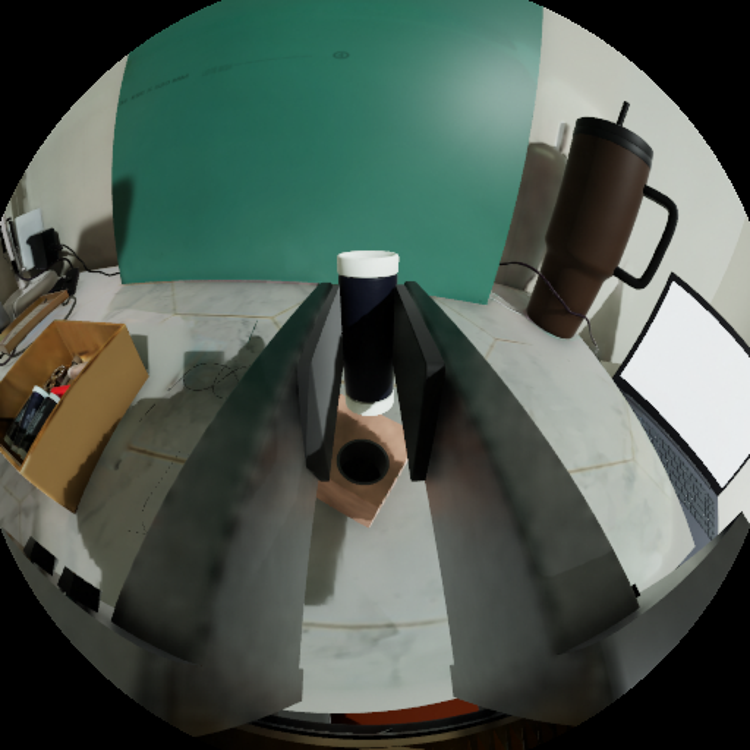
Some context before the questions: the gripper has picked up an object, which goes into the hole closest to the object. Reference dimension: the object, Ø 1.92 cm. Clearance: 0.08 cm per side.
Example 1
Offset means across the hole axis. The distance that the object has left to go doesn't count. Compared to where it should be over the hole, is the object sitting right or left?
left
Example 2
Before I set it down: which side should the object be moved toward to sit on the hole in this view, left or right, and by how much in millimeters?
Right, 2.4 millimeters
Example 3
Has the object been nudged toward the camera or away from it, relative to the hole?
Away from it
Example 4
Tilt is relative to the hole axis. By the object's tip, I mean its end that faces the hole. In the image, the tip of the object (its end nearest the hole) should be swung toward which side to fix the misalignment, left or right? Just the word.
left
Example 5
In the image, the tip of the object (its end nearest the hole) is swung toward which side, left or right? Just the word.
right
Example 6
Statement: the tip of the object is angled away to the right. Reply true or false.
true
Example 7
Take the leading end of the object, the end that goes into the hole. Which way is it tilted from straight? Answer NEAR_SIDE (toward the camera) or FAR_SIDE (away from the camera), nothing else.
NEAR_SIDE
